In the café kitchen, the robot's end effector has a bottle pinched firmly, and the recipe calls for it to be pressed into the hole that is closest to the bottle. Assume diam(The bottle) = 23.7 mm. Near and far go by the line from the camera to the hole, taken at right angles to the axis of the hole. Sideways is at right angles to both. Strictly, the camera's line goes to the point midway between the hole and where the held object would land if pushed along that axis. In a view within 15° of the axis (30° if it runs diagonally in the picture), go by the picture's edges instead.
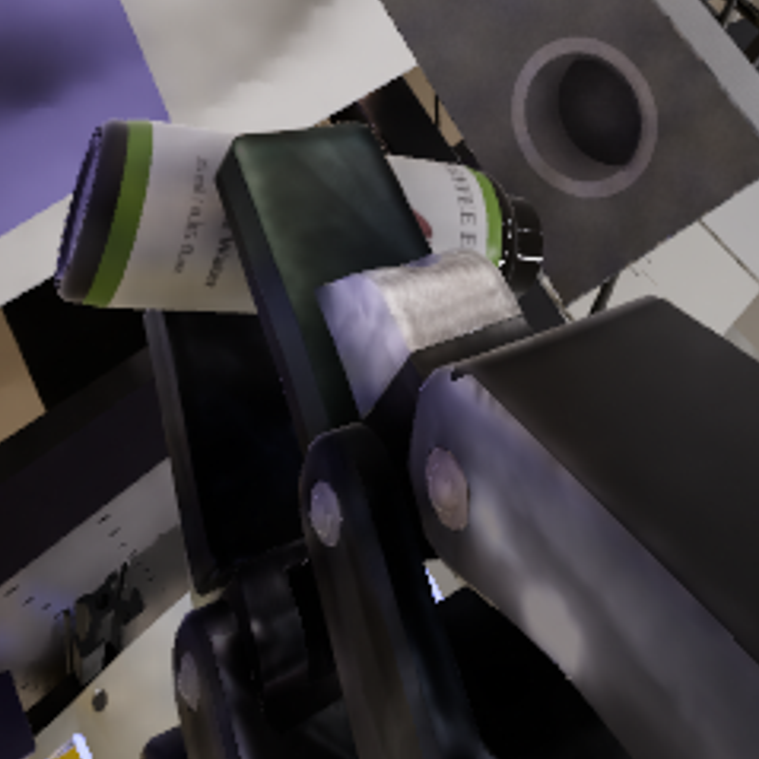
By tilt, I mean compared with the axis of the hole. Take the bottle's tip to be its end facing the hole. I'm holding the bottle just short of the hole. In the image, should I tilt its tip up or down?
Up
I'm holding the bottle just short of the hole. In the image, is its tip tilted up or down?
Down
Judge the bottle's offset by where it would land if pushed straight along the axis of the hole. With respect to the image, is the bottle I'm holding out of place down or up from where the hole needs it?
down
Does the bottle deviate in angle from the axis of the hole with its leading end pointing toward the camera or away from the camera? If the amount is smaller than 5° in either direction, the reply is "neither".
toward
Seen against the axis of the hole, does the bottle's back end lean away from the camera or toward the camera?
away
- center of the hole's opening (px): [580, 116]
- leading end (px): [515, 245]
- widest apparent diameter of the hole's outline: 132 px
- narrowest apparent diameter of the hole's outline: 114 px
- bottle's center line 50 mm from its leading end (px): [228, 219]
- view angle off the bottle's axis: 55°
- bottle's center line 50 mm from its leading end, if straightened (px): [311, 365]
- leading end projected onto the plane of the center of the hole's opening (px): [583, 205]
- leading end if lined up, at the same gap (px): [512, 140]
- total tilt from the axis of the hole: 31°
